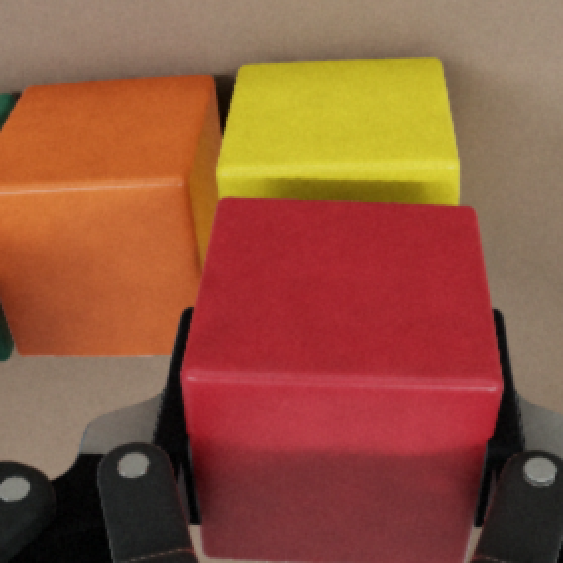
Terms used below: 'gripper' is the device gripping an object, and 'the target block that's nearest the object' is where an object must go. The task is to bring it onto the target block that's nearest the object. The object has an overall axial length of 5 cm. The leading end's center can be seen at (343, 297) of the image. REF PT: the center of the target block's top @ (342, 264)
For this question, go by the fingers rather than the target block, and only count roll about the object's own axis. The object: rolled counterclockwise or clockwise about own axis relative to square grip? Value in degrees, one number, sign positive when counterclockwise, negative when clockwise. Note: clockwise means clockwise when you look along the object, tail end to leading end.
-2

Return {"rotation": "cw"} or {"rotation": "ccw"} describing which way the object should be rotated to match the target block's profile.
{"rotation": "ccw"}

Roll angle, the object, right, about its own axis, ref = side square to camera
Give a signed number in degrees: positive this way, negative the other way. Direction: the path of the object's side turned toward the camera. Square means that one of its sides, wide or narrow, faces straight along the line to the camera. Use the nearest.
1

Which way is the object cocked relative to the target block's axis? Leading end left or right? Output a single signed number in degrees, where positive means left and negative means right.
-1

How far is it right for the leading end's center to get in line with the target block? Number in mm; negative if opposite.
-0.3

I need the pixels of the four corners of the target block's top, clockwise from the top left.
(214, 170), (460, 162), (454, 345), (240, 351)

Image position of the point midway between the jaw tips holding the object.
(342, 337)

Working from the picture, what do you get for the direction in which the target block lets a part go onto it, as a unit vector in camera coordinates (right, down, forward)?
[0.02, -0.61, 0.80]

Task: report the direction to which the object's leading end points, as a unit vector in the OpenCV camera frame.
[0.03, -0.60, 0.80]

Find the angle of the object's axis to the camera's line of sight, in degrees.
40

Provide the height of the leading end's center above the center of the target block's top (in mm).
11.6

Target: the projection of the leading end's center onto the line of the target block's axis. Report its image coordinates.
(341, 298)

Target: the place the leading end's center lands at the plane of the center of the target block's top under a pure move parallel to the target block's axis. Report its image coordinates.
(343, 263)
